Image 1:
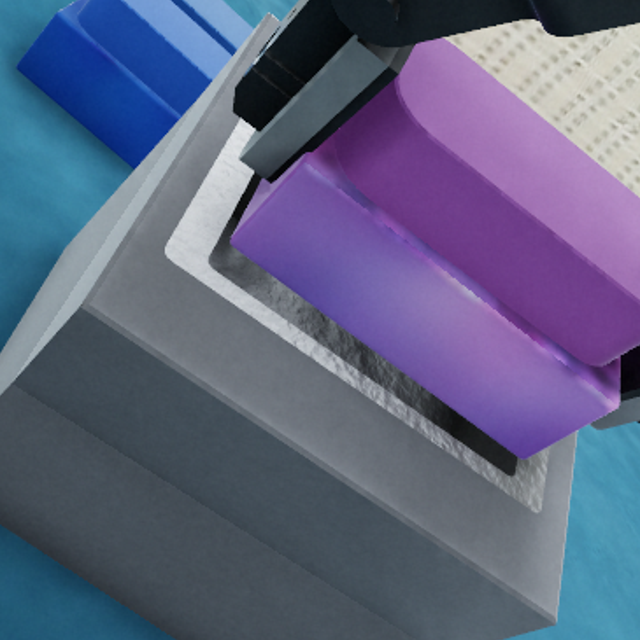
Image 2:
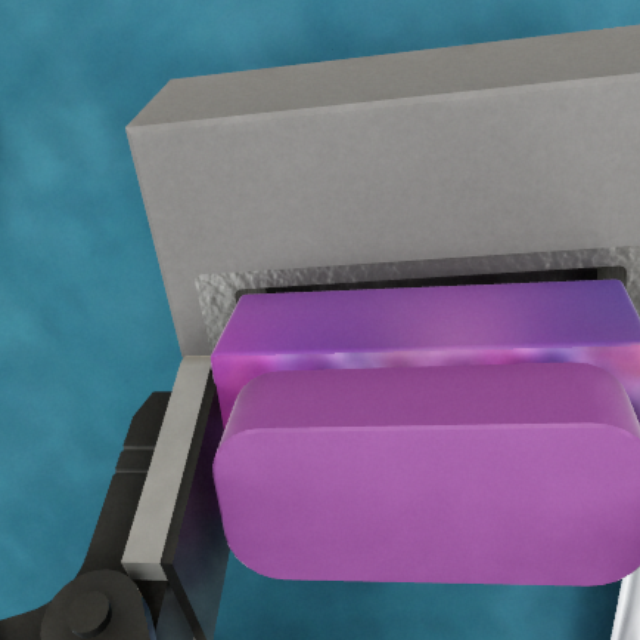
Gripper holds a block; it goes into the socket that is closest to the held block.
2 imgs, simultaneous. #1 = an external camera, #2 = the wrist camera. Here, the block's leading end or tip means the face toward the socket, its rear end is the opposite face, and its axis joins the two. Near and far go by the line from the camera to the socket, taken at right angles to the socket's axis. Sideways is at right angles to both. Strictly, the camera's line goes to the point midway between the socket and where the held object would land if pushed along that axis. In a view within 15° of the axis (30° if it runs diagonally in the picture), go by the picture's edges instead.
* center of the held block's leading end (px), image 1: [398, 297]
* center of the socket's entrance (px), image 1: [389, 305]
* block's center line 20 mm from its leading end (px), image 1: [479, 234]
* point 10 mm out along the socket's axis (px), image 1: [427, 279]
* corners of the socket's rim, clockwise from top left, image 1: [272, 138], [537, 339], [514, 481], [205, 263]
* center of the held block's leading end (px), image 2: [427, 366]
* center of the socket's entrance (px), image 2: [428, 360]
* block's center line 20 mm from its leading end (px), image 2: [429, 436]
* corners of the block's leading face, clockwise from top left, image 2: [239, 292], [622, 276], [614, 440], [262, 443]
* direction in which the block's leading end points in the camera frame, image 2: [0.15, -0.39, 0.91]
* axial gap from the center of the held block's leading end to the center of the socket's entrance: 2.4 mm
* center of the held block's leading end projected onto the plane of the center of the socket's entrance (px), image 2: [427, 358]
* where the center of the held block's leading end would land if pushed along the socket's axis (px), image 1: [389, 303]
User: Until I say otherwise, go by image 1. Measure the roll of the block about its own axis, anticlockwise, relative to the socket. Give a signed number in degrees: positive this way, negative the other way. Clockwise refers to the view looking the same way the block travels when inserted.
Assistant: -1
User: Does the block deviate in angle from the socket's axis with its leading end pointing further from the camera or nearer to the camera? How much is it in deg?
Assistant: 4° nearer
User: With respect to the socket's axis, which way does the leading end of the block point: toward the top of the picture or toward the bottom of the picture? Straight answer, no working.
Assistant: down
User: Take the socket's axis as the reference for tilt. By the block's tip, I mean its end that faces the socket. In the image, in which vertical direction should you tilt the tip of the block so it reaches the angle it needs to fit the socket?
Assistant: Up
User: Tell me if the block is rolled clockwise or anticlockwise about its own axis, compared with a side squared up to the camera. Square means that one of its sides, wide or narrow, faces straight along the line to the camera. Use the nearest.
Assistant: anticlockwise
